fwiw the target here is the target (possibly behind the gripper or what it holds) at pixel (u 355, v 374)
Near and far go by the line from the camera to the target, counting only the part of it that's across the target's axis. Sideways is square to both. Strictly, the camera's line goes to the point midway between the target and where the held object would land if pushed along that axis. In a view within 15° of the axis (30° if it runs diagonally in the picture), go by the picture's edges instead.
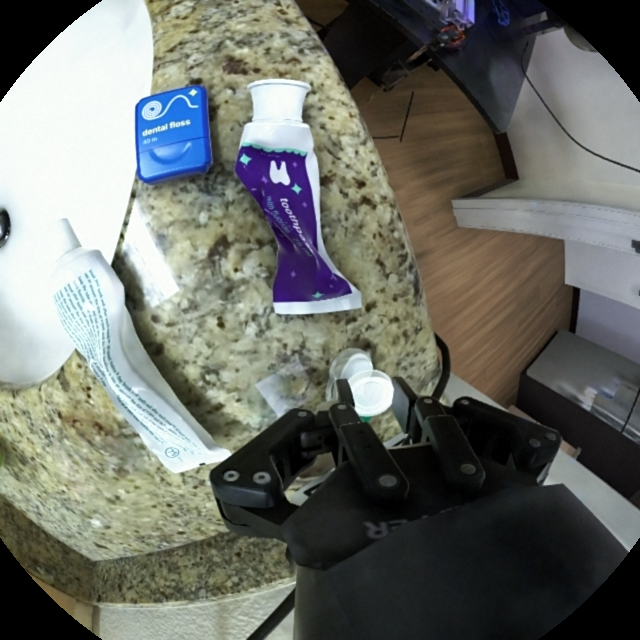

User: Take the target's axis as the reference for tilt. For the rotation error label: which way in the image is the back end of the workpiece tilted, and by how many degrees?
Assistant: Left, 16°
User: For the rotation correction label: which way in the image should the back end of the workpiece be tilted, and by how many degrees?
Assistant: Right, 16°
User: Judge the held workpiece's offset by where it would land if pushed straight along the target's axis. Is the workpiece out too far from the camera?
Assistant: Yes
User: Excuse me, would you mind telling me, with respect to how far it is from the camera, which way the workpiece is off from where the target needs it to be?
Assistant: Too far from the camera
